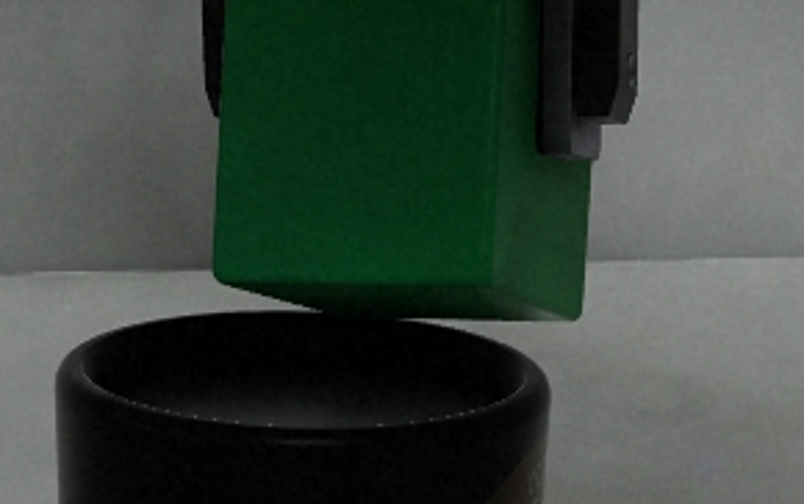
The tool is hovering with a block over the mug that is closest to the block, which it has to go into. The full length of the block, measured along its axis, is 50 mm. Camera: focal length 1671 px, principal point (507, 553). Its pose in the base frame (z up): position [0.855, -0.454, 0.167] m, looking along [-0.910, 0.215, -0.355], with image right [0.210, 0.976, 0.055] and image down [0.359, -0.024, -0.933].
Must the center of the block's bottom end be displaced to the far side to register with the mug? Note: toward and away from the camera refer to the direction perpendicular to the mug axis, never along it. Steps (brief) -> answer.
Bottom at (405, 304), mug at (307, 362)
Gap along the axis ≈ 12.3 mm
Pushed straight in, it lands at (402, 372)
Its miss has a component of 7.3 px to the near side
Scale that way ≈ 1.44 px/mm
Offset = 7.3 / 1.44 = 5.1 mm
So: Yes
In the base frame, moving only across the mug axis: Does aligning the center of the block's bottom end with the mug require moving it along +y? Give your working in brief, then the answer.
Move right ≈ -16.8 mm, along [0.13, 0.99, 0.00]
Move to the far side ≈ 5.1 mm, along [-0.99, 0.13, 0.00]
y: -16.8 × 0.99 + 5.1 × 0.13 = -16.0 mm
So: No
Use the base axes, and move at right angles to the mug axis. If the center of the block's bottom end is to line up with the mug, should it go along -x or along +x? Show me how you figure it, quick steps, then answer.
Move right ≈ -16.8 mm, along [0.13, 0.99, 0.00]
Move to the far side ≈ 5.1 mm, along [-0.99, 0.13, 0.00]
x: -16.8 × 0.13 + 5.1 × -0.99 = -7.2 mm
So: -x
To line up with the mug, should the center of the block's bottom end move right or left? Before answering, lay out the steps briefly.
Bottom at (405, 304), mug at (307, 362)
Gap along the axis ≈ 12.3 mm
Pushed straight in, it lands at (402, 372)
Its miss has a component of 95.6 px right
Scale that way ≈ 5.68 px/mm
Offset = 95.6 / 5.68 = 16.8 mm
So: Left
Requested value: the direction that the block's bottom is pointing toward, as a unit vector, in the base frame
[0.31, -0.08, -0.95]
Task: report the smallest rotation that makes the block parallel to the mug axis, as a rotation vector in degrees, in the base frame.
[4, 18, 0]
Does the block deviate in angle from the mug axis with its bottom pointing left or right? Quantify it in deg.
2 degrees left
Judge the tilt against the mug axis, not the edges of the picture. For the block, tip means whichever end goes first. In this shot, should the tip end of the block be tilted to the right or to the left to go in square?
It should be tilted to the right.
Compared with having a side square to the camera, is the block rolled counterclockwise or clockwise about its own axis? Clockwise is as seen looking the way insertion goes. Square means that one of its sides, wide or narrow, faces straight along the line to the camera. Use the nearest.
Clockwise
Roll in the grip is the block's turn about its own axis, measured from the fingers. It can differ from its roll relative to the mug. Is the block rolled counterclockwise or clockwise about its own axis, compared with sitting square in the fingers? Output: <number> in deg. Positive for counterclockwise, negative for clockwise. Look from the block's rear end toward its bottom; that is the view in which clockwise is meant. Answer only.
-5
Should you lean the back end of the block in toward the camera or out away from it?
toward
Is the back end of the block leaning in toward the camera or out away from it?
away
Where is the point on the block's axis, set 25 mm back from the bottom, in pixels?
(413, 159)
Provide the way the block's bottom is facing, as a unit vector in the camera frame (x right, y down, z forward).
[-0.06, 1.00, 0.04]
